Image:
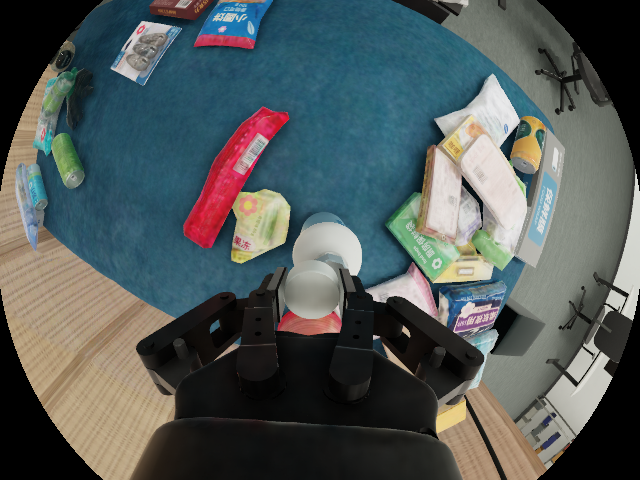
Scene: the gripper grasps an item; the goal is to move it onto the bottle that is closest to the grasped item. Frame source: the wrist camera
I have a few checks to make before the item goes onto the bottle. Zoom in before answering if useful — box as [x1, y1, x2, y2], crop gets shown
[260, 210, 380, 330]
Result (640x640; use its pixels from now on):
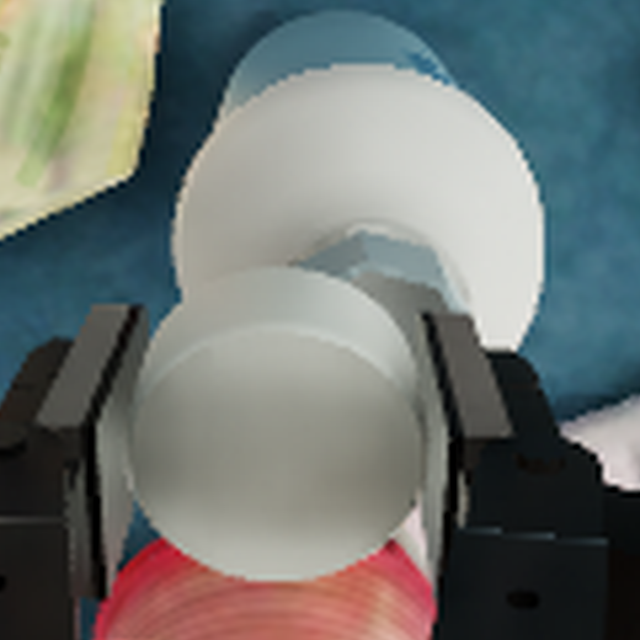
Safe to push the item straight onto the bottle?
Not yet. Move the item 14 mm right and 4 mm away from the camera. Then push it straight on.
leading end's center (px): [278, 396]
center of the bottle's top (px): [377, 359]
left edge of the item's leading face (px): [140, 404]
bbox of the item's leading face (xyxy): [139, 268, 417, 512]
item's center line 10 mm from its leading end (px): [277, 434]
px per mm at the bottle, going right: 6.9
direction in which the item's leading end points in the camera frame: [-0.02, -0.28, 0.96]
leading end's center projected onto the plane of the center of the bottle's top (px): [280, 338]
